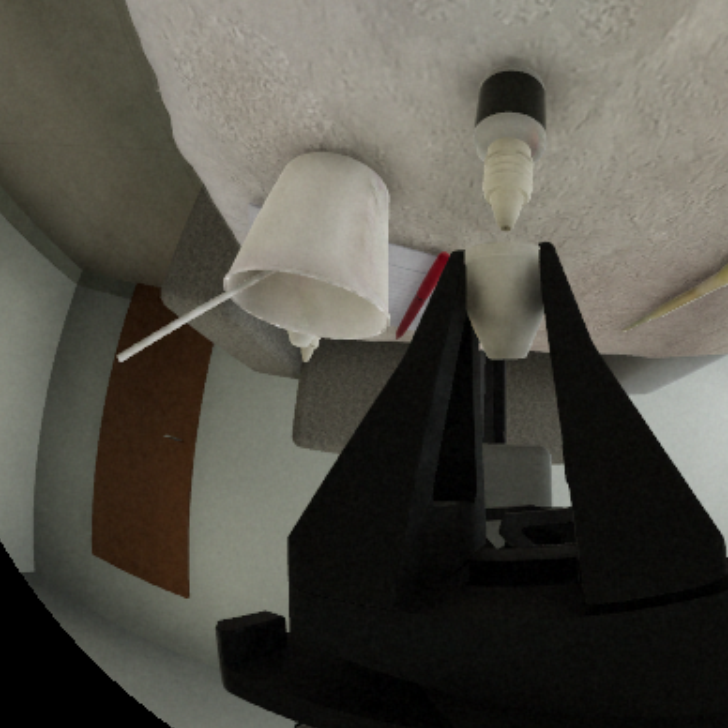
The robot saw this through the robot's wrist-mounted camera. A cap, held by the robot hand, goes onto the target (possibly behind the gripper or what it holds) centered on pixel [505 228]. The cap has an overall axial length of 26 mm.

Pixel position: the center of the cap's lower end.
[504, 252]

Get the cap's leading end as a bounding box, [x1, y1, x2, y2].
[464, 240, 543, 262]

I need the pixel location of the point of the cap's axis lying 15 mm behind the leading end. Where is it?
[505, 313]

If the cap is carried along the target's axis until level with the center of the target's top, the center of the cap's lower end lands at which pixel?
[504, 228]

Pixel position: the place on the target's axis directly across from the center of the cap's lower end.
[505, 252]

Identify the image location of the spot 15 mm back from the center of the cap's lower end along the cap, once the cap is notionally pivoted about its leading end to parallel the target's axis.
[504, 309]

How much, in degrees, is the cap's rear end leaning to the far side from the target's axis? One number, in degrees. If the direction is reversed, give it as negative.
14

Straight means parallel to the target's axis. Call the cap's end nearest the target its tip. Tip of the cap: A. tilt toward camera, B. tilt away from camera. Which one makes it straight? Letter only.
B

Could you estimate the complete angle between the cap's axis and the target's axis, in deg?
15
